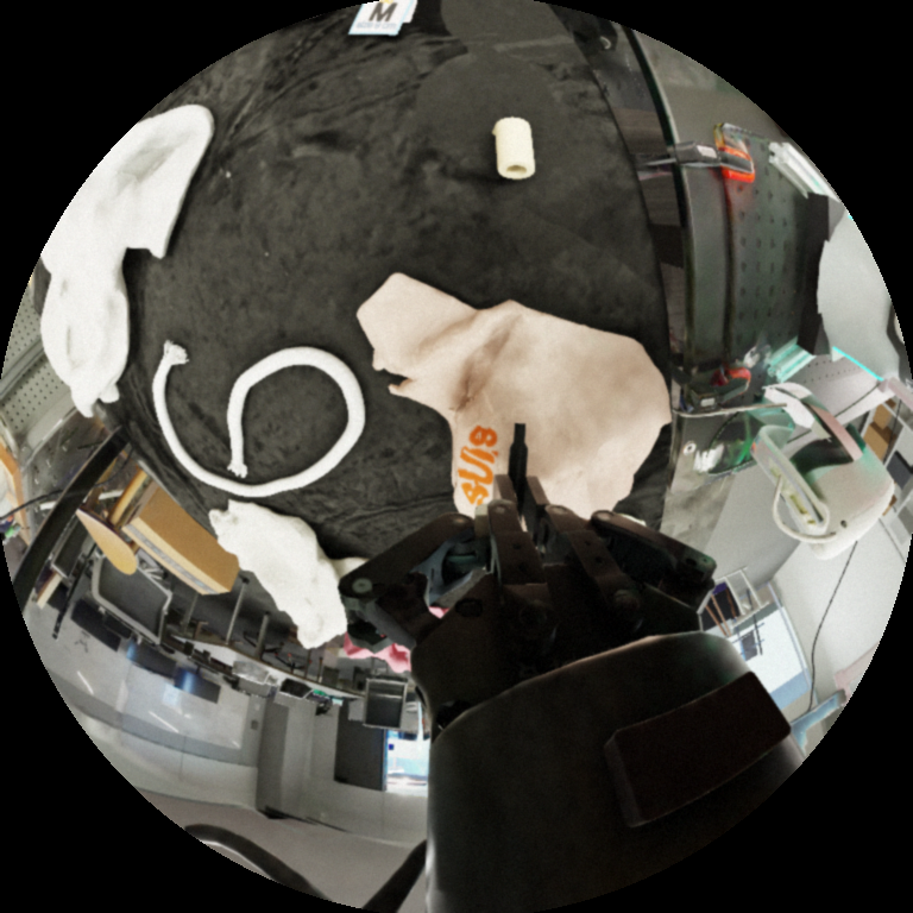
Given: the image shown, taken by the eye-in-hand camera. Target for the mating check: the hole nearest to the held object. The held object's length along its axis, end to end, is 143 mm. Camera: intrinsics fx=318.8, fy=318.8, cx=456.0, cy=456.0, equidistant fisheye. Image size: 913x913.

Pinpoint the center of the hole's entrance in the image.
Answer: [516, 170]
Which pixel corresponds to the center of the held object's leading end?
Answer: [520, 422]
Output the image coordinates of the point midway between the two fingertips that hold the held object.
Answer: [512, 494]
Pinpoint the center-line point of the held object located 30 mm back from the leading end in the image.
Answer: [516, 478]
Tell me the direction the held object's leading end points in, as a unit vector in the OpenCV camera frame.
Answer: [0.01, -0.96, -0.27]
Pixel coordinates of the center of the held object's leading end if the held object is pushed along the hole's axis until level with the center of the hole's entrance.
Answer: [516, 164]
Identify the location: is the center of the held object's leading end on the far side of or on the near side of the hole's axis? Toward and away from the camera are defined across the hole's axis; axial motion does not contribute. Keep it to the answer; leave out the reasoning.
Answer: near side
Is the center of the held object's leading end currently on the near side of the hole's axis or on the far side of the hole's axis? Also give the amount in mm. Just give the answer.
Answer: near side, 6.3 mm
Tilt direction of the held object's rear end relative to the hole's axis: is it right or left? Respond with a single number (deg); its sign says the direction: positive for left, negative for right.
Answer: +0.7
